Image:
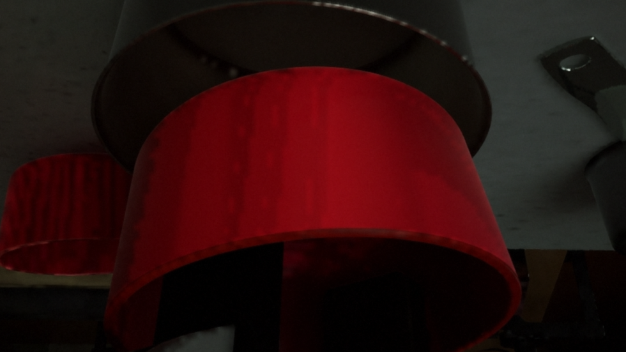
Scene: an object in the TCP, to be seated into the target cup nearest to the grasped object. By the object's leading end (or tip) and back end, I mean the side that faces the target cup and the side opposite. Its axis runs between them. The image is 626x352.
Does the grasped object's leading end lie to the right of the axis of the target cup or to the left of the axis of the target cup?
Right
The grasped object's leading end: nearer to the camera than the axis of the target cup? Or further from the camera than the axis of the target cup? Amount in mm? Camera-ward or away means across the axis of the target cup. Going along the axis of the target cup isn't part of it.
0.3 mm nearer
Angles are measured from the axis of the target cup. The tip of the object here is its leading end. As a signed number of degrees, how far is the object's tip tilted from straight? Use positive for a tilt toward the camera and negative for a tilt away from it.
-8°
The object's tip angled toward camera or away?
away
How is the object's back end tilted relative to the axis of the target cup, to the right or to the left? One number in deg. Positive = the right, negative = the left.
4
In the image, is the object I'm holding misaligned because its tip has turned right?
No
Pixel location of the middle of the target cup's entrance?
(296, 140)
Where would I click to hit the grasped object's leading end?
(300, 170)
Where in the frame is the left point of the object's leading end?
(145, 179)
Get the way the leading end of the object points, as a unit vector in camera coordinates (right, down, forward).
[-0.07, -0.83, 0.56]
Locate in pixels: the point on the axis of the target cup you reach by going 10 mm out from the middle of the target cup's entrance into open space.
(296, 181)
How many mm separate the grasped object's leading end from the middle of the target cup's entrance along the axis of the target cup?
7.6 mm
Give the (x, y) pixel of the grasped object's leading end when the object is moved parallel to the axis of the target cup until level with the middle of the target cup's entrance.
(300, 140)
